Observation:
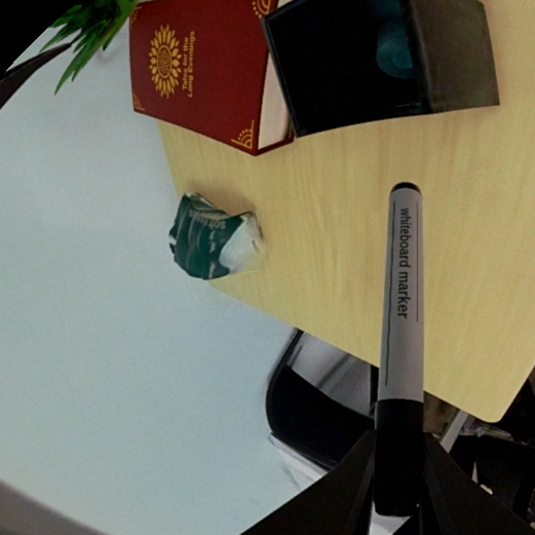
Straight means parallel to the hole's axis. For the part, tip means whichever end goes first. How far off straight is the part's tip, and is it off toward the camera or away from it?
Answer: 14.1°, away from the camera
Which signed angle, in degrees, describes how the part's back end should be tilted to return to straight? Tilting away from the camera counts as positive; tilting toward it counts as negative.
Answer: +14.1°
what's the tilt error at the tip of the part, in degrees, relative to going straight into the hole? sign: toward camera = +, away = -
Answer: -14.1°
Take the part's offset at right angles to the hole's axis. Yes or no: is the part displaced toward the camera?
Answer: Yes
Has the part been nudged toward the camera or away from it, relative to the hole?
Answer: Toward it
